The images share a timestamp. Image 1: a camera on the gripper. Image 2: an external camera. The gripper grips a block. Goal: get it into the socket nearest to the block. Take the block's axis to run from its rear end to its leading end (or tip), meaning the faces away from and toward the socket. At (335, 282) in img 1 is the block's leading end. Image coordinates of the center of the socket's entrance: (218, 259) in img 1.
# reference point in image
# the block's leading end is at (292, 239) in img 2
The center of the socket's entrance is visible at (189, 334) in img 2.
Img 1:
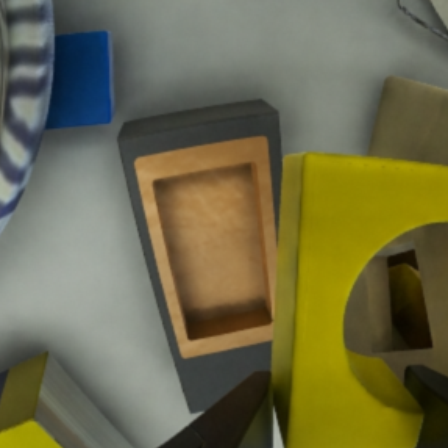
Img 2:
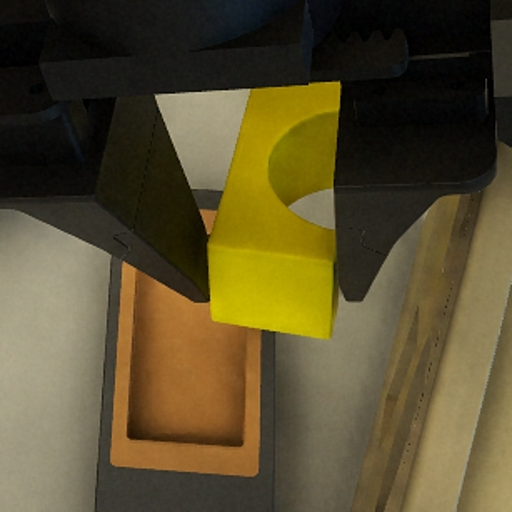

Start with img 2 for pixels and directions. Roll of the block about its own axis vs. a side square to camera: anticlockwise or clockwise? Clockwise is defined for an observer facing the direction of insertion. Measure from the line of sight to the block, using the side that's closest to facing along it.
clockwise

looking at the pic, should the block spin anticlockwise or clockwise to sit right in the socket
anticlockwise

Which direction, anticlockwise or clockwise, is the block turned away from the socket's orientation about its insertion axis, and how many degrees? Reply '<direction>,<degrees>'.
clockwise,10.5

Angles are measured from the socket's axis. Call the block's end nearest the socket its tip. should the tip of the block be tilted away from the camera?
yes

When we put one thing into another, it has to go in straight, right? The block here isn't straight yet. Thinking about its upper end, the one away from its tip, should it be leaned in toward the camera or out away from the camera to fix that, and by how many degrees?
In toward the camera, 16.4 degrees.

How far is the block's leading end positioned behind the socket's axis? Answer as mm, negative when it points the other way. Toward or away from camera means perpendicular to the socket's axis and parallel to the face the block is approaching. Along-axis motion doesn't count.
15.1

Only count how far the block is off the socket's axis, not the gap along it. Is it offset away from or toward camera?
Away
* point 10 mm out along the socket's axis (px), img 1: (222, 274)
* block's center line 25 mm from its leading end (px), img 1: (363, 317)
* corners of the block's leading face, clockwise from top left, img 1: (282, 154), (404, 164), (376, 390), (269, 391)
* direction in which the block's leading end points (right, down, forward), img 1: [-0.11, -0.31, 0.94]
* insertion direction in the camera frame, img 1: [-0.24, -0.55, 0.80]
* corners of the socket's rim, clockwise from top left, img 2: (137, 230), (248, 236), (244, 447), (126, 439)
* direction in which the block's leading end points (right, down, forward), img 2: [0.18, 0.69, 0.70]
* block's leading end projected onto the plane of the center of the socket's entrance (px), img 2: (279, 298)
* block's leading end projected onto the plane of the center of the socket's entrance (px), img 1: (289, 212)

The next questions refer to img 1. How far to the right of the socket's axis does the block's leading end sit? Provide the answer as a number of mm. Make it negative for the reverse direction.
27.8
